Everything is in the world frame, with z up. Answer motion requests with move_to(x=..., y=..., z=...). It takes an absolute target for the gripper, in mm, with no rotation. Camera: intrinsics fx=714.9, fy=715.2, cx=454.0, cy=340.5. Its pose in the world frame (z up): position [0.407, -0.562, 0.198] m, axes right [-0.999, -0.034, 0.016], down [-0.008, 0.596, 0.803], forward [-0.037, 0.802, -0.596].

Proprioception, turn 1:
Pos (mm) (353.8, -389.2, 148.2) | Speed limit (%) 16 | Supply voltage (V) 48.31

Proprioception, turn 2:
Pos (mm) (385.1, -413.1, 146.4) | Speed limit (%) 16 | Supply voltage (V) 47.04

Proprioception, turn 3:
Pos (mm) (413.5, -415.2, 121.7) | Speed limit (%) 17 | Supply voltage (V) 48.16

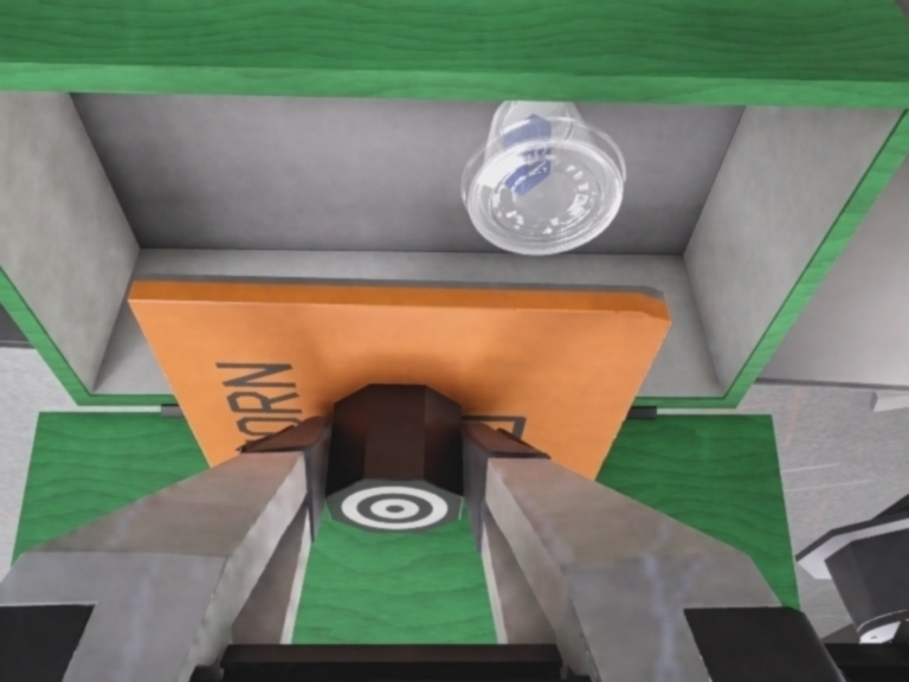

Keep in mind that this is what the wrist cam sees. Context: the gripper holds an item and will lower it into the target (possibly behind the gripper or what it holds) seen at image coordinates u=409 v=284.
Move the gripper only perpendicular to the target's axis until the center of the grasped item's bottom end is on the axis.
move_to(x=413.9, y=-417.0, z=121.7)
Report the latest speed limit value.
17%
